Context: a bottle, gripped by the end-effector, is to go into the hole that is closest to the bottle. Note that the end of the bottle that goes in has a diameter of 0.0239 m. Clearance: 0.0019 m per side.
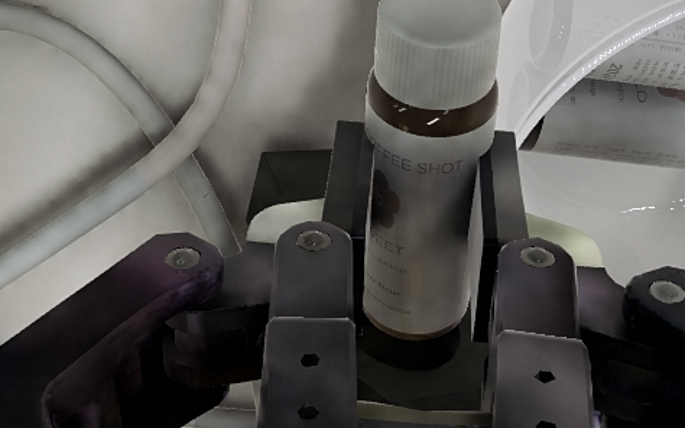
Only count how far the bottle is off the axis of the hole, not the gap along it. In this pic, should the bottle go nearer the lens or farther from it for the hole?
Farther
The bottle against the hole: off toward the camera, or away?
toward the camera
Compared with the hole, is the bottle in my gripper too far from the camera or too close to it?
It's too close to the camera.
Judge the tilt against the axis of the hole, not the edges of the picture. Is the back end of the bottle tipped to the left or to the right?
left
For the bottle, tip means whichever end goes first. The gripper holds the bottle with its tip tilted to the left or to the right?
The tip is tilted to the right.
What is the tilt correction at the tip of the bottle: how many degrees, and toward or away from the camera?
12° toward the camera
